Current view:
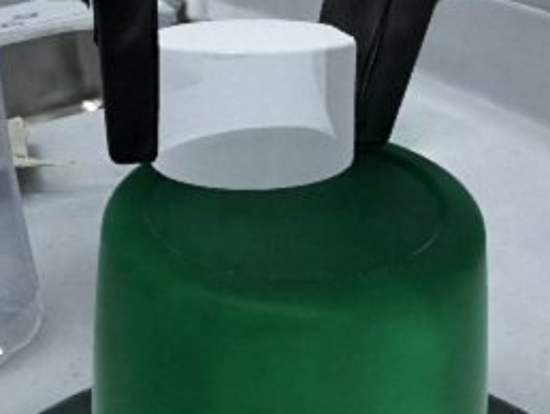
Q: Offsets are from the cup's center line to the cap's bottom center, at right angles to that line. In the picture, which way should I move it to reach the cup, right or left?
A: right

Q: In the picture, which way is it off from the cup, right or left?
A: left

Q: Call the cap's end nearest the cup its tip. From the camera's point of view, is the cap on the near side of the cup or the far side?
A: The far side.

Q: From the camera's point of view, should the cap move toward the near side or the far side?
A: Toward the near side.

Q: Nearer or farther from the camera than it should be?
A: farther

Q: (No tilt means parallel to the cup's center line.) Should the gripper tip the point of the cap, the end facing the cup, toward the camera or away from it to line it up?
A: Away from it

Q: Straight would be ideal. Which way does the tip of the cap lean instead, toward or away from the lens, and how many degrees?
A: Toward the lens, 5°

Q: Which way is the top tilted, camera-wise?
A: Away from the camera.
